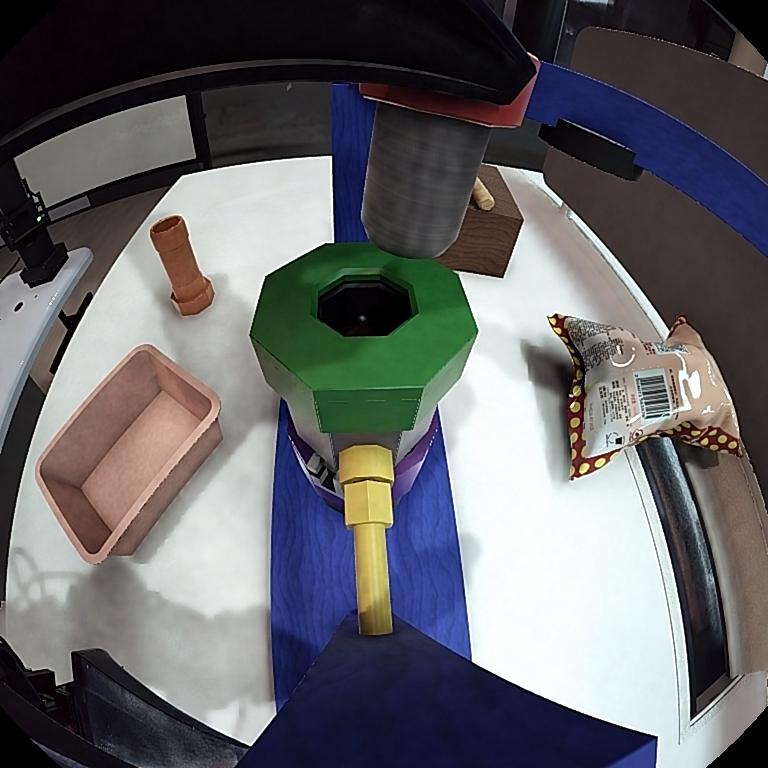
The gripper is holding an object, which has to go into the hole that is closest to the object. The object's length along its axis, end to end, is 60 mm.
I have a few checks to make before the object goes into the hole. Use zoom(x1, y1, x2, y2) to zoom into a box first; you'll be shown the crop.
zoom(240, 50, 570, 380)
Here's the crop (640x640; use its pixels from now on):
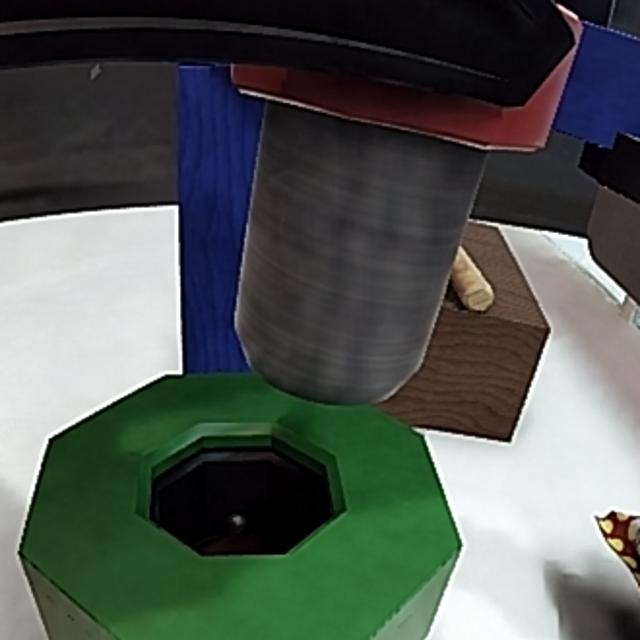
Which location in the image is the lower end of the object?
(323, 364)
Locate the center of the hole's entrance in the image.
(240, 481)
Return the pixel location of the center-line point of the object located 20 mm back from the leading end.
(353, 229)
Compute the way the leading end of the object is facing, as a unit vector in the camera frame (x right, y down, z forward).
[-0.15, 0.57, 0.81]
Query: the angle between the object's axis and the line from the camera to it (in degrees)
60.6
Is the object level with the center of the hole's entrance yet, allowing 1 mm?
no
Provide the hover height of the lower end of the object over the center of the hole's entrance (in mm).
18.3
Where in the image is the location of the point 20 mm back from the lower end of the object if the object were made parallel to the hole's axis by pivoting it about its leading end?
(339, 227)
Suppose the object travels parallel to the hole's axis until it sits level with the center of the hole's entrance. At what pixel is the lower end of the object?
(310, 465)
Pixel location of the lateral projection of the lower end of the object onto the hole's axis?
(243, 377)
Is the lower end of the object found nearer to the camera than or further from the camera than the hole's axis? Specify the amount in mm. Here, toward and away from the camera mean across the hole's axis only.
4.9 mm further
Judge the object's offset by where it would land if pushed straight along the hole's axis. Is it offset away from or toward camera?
Away
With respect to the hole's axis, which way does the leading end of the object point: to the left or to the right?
left
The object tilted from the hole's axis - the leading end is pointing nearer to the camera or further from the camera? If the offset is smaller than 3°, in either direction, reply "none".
none
